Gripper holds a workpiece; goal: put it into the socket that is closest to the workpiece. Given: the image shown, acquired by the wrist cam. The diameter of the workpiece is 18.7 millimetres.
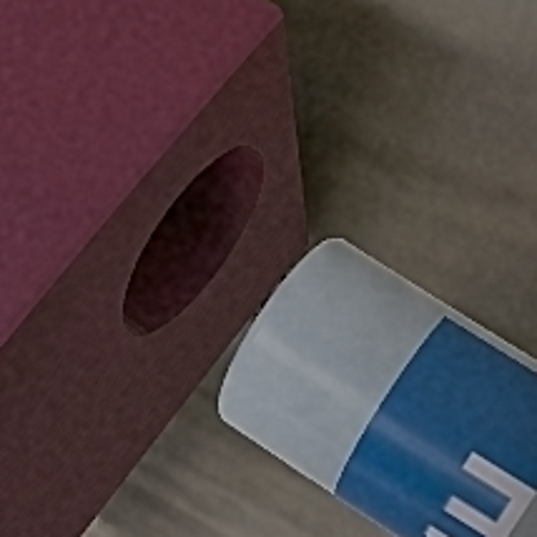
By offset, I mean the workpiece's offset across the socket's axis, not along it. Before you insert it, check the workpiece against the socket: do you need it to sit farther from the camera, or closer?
Farther
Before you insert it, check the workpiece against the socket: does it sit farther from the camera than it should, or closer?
Closer
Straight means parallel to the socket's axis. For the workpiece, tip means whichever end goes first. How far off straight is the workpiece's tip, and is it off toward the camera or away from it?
2°, toward the camera
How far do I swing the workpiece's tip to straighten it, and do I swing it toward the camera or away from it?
2°, away from the camera
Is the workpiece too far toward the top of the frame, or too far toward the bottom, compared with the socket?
Too far toward the bottom
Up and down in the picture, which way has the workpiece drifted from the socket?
Down
